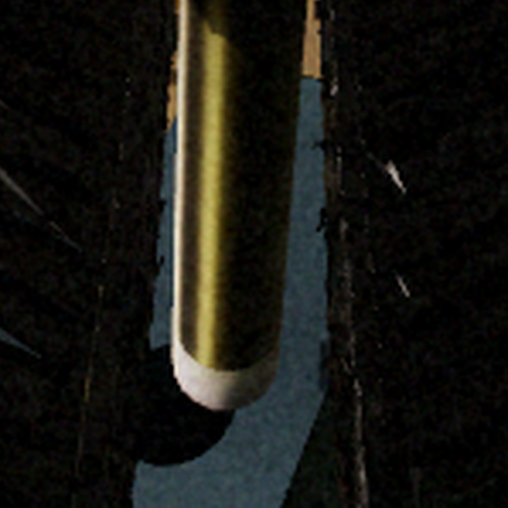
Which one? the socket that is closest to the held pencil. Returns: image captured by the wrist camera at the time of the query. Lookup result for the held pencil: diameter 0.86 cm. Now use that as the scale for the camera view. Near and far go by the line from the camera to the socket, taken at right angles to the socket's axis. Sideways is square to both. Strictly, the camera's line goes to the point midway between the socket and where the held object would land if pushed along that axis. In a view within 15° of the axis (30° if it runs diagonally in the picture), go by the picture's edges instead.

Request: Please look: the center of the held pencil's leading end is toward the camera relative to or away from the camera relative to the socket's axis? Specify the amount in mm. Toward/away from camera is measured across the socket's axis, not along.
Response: toward, 2.1 mm

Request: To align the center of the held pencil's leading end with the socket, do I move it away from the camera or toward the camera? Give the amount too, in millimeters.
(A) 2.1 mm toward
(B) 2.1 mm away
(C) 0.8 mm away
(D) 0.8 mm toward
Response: B

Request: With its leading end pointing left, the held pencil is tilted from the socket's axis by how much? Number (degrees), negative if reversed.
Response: 12

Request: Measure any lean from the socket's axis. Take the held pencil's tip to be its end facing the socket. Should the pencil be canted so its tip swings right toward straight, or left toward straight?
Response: Right

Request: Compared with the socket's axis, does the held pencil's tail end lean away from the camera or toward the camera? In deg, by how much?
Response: toward, 8 degrees

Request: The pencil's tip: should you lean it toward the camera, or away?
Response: toward
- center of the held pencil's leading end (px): (225, 364)
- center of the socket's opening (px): (173, 402)
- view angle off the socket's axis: 33 degrees
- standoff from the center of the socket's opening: 4.9 mm
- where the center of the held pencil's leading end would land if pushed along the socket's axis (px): (238, 396)
